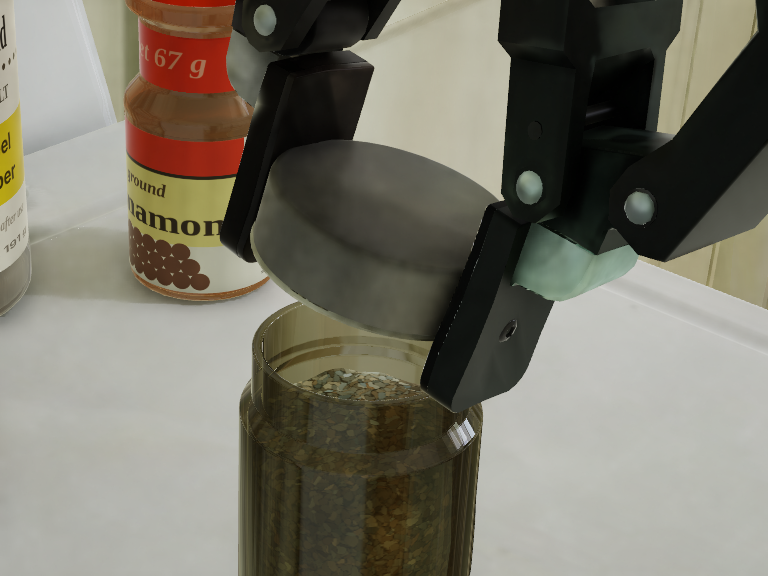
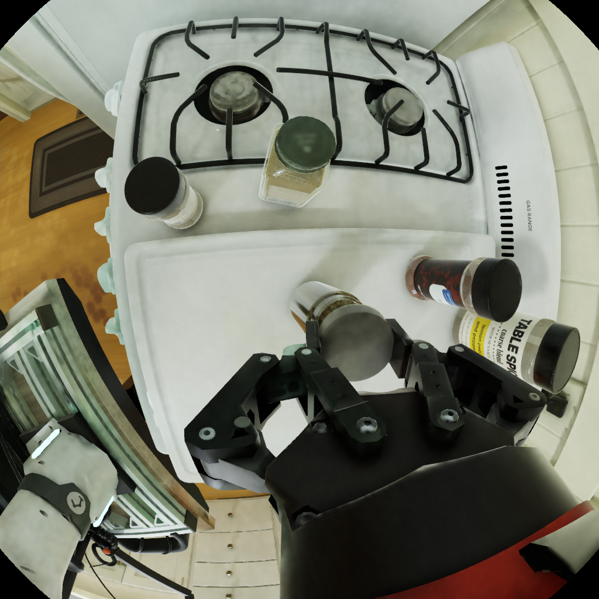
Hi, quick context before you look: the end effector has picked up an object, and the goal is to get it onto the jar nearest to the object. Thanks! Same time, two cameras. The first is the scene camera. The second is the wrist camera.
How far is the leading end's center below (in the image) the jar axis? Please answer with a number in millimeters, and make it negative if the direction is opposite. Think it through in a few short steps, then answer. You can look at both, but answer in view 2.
Leading end at (353, 339), jar at (343, 327)
Gap along the axis ≈ 13.0 mm
Pushed straight on, it lands at (345, 333)
Its miss has a component of 6.2 px down in the image
Scale that way ≈ 1.5 px/mm
Offset = 6.2 / 1.5 = 4.1 mm
Final answer: 4.1
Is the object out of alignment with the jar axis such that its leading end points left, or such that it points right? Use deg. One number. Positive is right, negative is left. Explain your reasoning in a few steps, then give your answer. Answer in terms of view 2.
Leading end at (353, 339)
10 mm back along its center line: (356, 346)
If it were straight, that would be at (359, 344)
The difference has a component of 2.9 px left
At about 1.62 px/mm, that's 2.9 / 1.62 = 1.8 mm
Its back end leans asin(1.8 / 10) = 10° that way, so its leading end points right
Final answer: 10
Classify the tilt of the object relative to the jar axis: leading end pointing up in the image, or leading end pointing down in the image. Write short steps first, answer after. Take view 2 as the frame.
Leading end at (353, 339)
10 mm back along its center line: (356, 346)
If it were straight, that would be at (359, 344)
The difference has a component of 2.5 px down in the image
At about 1.66 px/mm, that's 2.5 / 1.66 = 1.5 mm
Its back end leans asin(1.5 / 10) = 9° that way, so its leading end points up in the image
Final answer: Up
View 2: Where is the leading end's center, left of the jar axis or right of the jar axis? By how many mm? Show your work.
Leading end at (353, 339), jar at (343, 327)
Gap along the axis ≈ 13.0 mm
Pushed straight on, it lands at (345, 333)
Its miss has a component of 2.5 px right
Scale that way ≈ 1.46 px/mm
Offset = 2.5 / 1.46 = 1.7 mm
Final answer: 1.7 mm right
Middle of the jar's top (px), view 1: (363, 345)
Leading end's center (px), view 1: (376, 268)
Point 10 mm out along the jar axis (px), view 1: (366, 294)
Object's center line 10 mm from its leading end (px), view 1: (392, 218)
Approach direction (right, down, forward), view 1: [-0.05, 0.88, 0.48]
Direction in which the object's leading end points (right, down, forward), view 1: [-0.28, 0.84, 0.47]
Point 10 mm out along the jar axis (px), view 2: (349, 331)
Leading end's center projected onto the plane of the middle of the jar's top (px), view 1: (373, 333)
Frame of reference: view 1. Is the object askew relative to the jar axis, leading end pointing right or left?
Left
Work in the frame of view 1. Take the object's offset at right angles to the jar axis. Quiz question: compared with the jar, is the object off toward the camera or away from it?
Away from it
